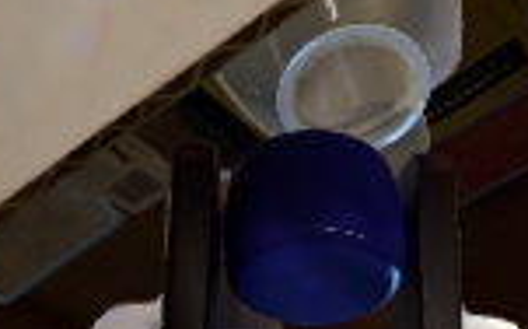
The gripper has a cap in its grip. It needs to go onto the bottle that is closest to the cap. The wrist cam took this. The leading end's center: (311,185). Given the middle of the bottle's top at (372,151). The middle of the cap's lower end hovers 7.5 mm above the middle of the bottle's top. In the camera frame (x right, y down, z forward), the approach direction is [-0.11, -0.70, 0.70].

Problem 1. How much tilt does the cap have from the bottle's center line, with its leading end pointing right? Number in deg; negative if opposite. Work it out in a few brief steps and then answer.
Leading end at (311,185)
20 mm back along its center line: (314,276)
If it were straight, that would be at (329,267)
The difference has a component of 17.5 px left
At about 6.06 px/mm, that's 17.5 / 6.06 = 2.9 mm
Its tail end leans asin(2.9 / 20) = 8° that way, so its leading end points right
=> 8

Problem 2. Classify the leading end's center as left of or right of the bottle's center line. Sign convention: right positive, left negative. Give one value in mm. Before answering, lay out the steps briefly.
Leading end at (311,185), bottle at (372,151)
Gap along the axis ≈ 7.5 mm
Pushed straight on, it lands at (305,159)
Its miss has a component of 65.9 px left
Scale that way ≈ 5.19 px/mm
Offset = 65.9 / 5.19 = 12.7 mm
=> -12.7

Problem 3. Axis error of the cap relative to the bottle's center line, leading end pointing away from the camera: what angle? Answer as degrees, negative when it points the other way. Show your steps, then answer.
Leading end at (311,185)
20 mm back along its center line: (314,276)
If it were straight, that would be at (329,267)
The difference has a component of 6.5 px away from the camera
At about 3.85 px/mm, that's 6.5 / 3.85 = 1.7 mm
Its tail end leans asin(1.7 / 20) = 5° that way, so its leading end points toward the camera
=> -5

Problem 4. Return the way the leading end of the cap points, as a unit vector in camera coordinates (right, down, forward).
[0.00, -0.78, 0.62]

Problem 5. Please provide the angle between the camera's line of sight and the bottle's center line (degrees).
42°

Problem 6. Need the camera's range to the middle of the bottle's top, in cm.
12.8 cm

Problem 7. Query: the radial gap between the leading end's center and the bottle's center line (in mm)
13.0 mm
